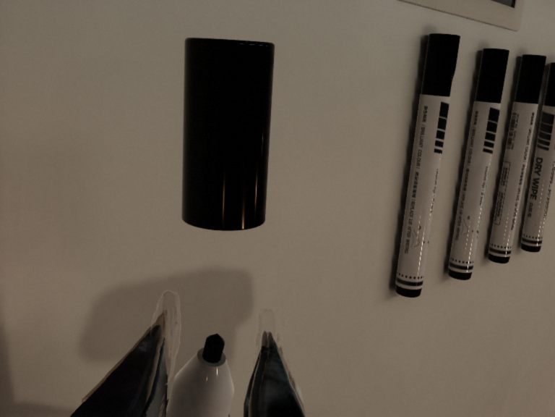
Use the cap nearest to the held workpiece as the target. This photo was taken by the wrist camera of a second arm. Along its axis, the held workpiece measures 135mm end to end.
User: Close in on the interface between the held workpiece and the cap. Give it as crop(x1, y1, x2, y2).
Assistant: crop(70, 117, 370, 417)
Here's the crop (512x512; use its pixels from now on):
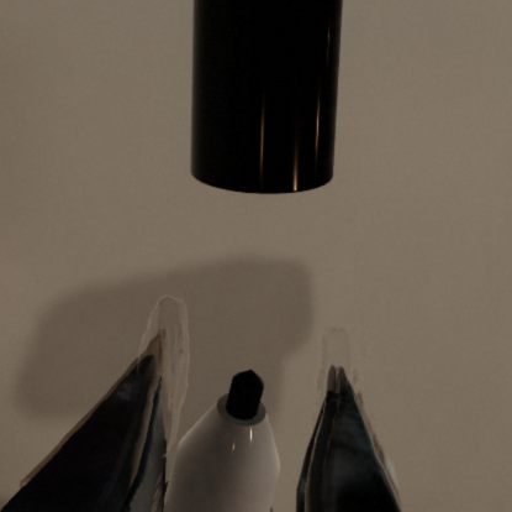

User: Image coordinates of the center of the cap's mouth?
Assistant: (262, 173)

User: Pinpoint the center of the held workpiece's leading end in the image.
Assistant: (251, 369)

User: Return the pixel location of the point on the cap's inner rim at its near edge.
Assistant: (261, 192)

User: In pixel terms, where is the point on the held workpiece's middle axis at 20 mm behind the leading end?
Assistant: (219, 494)

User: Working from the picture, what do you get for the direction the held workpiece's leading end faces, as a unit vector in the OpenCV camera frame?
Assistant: [0.24, -0.88, -0.42]

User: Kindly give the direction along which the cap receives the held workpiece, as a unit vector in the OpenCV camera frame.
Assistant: [0.06, -0.97, -0.25]

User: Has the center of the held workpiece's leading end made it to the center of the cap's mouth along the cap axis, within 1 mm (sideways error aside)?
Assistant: No

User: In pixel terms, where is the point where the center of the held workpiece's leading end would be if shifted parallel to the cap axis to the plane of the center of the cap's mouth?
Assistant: (259, 158)

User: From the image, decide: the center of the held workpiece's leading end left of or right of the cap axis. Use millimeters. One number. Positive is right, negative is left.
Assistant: -0.4

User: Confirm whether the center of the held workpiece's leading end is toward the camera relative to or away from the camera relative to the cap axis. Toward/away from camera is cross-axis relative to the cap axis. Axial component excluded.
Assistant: Away

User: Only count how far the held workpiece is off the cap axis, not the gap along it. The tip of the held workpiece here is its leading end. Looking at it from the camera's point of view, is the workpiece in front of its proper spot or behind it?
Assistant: behind

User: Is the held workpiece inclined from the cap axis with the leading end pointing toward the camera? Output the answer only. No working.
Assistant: Yes

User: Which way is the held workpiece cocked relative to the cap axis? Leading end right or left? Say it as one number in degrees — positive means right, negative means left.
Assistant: 10
